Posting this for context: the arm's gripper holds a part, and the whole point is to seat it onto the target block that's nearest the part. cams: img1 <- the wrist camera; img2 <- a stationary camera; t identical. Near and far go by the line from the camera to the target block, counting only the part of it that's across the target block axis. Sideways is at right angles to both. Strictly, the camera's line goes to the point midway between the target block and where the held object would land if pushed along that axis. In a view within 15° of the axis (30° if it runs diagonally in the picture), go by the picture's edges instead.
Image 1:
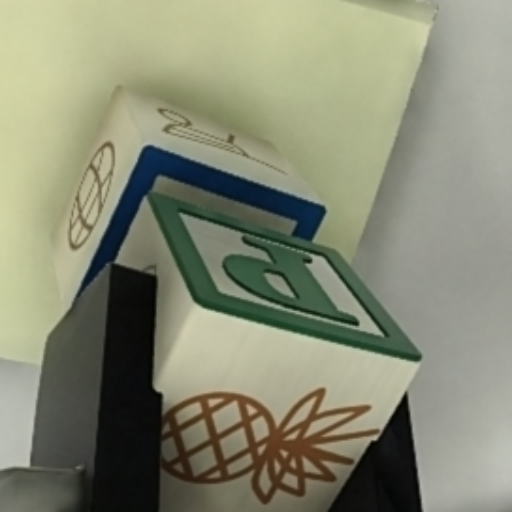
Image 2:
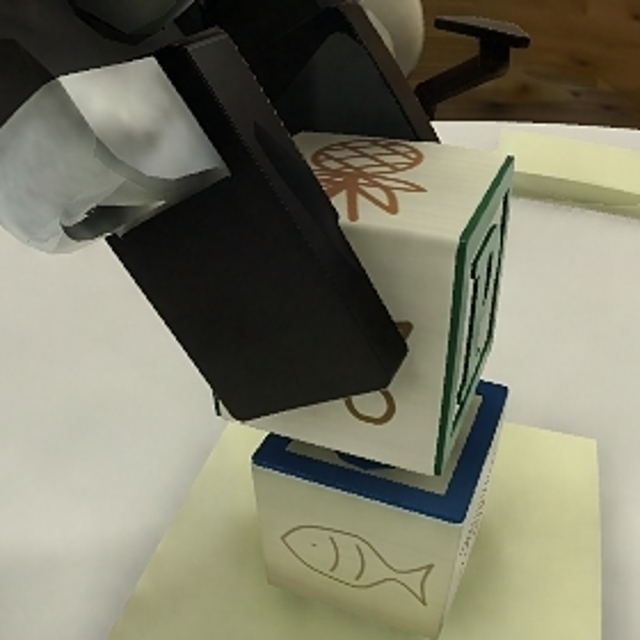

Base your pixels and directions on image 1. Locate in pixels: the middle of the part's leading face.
(201, 311)
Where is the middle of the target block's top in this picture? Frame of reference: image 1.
(198, 267)
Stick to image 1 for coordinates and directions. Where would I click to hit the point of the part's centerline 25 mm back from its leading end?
(251, 415)
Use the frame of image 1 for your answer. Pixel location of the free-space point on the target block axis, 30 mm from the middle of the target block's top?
(254, 381)
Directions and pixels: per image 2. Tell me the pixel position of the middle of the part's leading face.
(364, 379)
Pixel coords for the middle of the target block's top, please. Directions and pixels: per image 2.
(389, 419)
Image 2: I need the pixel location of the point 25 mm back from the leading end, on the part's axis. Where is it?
(364, 206)
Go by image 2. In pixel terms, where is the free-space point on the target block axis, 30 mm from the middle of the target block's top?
(398, 220)
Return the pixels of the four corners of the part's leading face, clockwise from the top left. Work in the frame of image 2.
(309, 307), (492, 346), (439, 481), (215, 419)
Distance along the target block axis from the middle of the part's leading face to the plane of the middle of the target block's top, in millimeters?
6.4 mm
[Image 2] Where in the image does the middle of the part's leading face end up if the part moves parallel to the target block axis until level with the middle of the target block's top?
(363, 416)
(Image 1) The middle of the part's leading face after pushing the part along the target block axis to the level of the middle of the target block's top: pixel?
(191, 289)
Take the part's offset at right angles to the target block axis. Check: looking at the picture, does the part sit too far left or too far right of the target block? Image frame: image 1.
Too far left
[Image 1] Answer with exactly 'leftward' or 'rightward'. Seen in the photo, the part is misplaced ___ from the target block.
leftward
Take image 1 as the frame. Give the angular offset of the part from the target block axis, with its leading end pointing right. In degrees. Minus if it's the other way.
0
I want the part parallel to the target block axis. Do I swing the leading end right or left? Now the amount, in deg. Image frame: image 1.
0°
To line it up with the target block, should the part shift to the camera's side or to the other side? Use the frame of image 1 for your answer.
the camera's side
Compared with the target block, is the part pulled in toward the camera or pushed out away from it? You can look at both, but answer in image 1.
Pushed out
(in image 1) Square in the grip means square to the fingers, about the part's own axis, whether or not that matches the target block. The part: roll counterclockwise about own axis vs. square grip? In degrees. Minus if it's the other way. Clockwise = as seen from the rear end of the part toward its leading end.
0
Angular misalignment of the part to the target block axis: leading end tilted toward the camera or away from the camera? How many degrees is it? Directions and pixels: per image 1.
Toward, 1°
